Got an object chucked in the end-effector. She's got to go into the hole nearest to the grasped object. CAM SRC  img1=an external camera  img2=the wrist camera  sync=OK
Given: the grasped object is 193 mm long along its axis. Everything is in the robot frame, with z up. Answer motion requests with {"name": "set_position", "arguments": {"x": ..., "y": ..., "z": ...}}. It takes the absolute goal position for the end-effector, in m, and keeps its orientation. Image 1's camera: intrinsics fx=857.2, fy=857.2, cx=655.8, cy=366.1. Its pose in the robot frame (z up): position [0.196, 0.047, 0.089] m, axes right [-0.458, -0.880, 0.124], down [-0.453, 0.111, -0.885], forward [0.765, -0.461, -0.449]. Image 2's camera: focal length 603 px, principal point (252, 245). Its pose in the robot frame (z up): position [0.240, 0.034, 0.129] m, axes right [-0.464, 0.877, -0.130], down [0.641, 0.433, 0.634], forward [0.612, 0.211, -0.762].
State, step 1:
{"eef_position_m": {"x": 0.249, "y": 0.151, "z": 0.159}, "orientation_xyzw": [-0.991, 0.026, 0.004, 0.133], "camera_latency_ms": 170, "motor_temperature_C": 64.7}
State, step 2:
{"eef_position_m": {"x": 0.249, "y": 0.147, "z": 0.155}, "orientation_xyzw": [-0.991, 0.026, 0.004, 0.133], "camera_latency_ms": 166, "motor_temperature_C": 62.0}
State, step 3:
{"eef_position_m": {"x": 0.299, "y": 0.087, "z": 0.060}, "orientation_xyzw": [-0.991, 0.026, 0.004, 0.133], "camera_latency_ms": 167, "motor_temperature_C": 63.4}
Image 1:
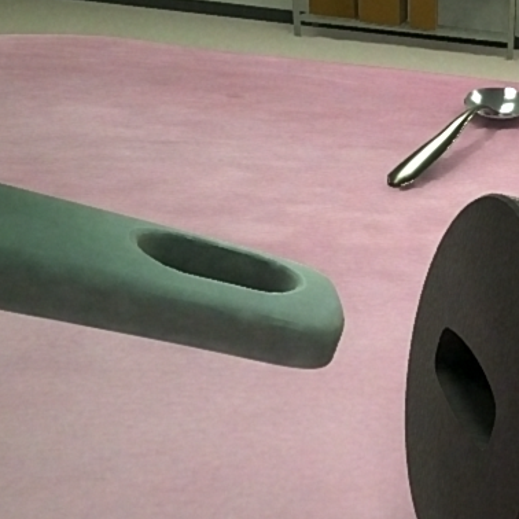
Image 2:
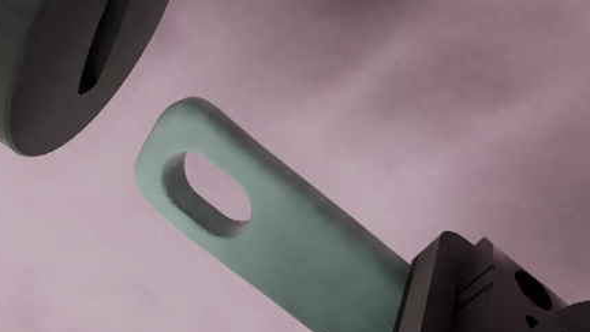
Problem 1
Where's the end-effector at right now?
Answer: {"x": 0.299, "y": 0.087, "z": 0.060}
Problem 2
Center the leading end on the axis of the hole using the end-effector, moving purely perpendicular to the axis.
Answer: {"name": "set_position", "arguments": {"x": 0.289, "y": 0.088, "z": 0.057}}
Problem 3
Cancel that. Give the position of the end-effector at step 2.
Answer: {"x": 0.249, "y": 0.147, "z": 0.155}
